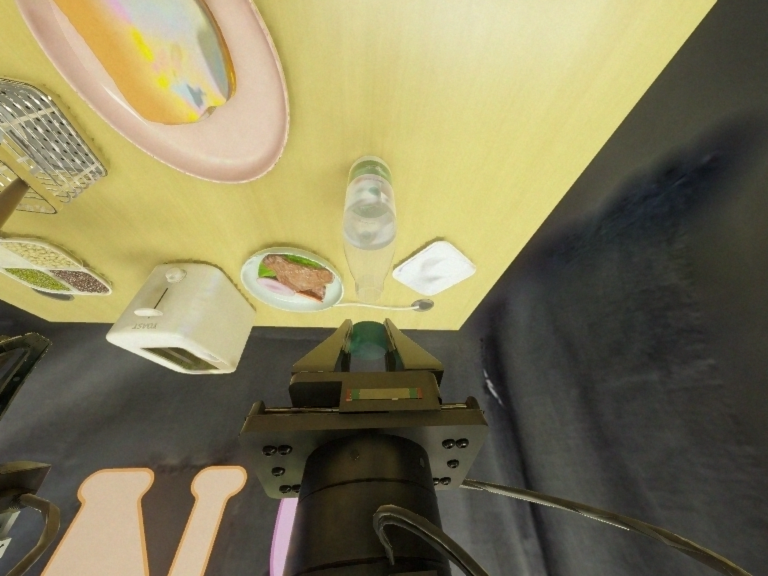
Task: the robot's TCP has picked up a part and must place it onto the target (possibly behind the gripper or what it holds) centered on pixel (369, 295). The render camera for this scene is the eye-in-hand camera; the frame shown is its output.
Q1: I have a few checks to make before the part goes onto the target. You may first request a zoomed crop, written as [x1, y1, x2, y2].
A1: [310, 260, 420, 370]
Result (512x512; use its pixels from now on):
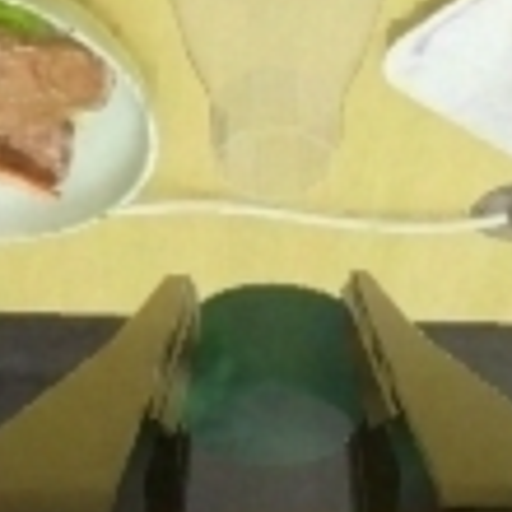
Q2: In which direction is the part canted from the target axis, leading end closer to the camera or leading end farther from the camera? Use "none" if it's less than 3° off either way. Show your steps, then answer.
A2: If it were straight, the part would be seen about 64° from end-on
It's seen about 59° from end-on
Its back end leans 64 - 59 = 5° closer to the camera, so its leading end points farther from the camera
Answer: farther
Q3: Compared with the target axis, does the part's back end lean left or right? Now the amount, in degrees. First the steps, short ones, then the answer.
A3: Leading end at (273, 332)
10 mm back along its center line: (271, 383)
If it were straight, that would be at (272, 385)
The difference has a component of 0.8 px left
At about 5.86 px/mm, that's 0.8 / 5.86 = 0.1 mm
Its back end leans asin(0.1 / 10) = 1° that way, so its leading end points right
Answer: left, 1°
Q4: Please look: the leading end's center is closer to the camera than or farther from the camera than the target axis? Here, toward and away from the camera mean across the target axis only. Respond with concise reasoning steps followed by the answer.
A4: Leading end at (273, 332), target at (275, 164)
Gap along the axis ≈ 32.5 mm
Pushed straight on, it lands at (274, 180)
Its miss has a component of 16.0 px farther from the camera
Scale that way ≈ 2.95 px/mm
Offset = 16.0 / 2.95 = 5.4 mm
Answer: farther
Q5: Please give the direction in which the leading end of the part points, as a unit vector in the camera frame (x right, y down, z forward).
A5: [-0.02, -0.75, 0.66]
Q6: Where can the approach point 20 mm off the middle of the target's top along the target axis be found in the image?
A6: (275, 255)
